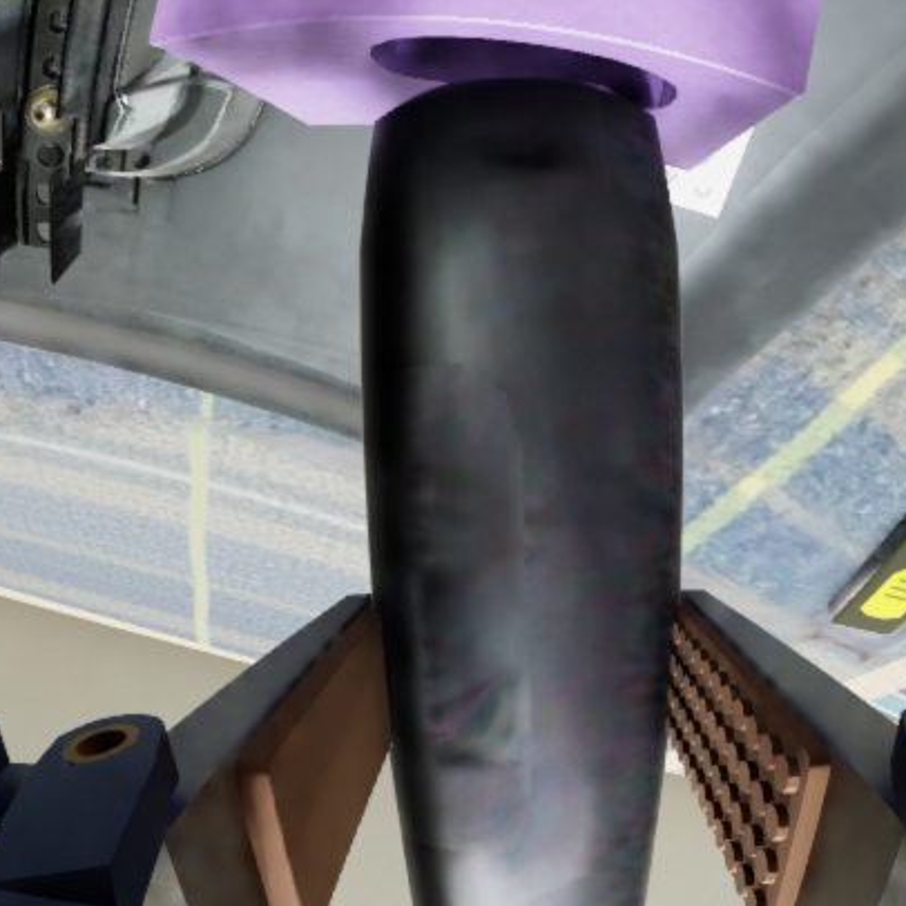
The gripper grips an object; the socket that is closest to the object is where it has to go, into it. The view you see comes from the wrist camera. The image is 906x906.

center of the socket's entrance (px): [523, 69]
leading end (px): [514, 106]
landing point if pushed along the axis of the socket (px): [521, 70]
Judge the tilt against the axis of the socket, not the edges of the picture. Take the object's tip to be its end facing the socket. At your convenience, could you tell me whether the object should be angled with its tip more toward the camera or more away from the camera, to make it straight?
Toward
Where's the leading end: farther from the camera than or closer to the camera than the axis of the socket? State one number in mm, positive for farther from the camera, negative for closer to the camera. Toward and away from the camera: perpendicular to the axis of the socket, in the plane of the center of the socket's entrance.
0.3
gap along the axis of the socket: 6.9 mm
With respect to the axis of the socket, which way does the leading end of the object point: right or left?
left
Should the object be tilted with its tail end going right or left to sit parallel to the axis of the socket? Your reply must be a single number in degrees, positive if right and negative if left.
-10
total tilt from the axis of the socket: 20°
